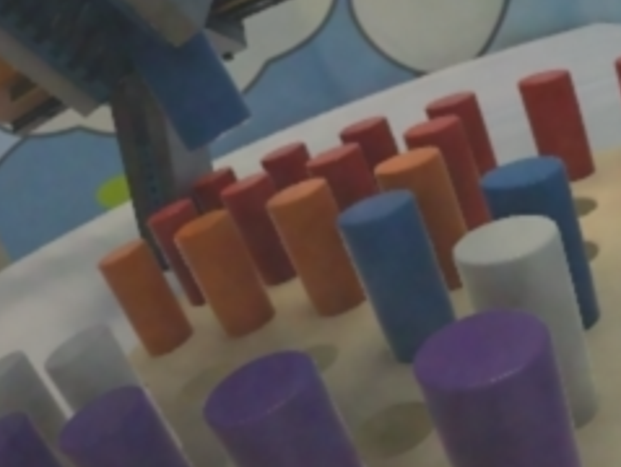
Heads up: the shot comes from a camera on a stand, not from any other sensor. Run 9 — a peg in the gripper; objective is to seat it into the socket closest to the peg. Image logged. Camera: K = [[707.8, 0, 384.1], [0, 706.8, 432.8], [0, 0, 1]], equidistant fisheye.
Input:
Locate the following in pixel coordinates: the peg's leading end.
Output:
(222, 135)
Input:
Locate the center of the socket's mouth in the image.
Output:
(306, 363)
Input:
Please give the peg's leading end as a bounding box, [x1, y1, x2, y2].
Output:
[189, 116, 254, 155]
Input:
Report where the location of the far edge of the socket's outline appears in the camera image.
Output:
(300, 350)
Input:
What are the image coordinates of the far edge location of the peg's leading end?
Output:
(222, 136)
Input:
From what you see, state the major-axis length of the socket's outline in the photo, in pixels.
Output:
68
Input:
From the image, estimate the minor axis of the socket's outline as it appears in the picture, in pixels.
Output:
29
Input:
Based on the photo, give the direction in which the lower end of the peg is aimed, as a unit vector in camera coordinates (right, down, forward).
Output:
[0.46, 0.77, 0.43]
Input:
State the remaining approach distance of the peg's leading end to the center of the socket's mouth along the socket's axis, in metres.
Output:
0.0485 m
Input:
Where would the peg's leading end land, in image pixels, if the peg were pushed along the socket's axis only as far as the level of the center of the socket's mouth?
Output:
(318, 342)
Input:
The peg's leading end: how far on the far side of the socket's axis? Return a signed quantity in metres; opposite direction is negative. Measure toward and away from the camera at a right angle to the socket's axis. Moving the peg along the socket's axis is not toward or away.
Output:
0.0066
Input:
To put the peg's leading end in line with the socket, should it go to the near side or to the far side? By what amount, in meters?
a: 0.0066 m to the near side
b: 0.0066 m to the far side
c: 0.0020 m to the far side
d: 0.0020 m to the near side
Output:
a
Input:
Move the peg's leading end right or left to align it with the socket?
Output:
Left
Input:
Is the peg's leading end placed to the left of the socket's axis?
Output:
No
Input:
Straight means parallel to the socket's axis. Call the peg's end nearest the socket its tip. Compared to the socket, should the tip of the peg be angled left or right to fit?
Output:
Left.
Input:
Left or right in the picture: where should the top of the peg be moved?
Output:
Right
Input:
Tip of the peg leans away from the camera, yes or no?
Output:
No
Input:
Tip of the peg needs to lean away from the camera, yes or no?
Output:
Yes
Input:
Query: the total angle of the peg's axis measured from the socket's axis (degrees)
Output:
10
